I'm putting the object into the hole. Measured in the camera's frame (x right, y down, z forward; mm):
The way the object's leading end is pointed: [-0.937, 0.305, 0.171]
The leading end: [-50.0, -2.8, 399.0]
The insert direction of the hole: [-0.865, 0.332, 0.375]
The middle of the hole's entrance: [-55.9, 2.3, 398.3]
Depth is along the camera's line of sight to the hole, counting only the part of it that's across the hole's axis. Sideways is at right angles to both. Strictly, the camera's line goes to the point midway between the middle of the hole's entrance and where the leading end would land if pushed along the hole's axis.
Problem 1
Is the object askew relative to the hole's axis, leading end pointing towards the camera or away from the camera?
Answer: Towards
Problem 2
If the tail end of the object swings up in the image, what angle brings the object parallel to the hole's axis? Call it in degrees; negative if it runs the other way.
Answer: 4
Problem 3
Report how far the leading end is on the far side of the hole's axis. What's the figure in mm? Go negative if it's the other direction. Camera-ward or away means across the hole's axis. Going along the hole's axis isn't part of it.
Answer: 3.5
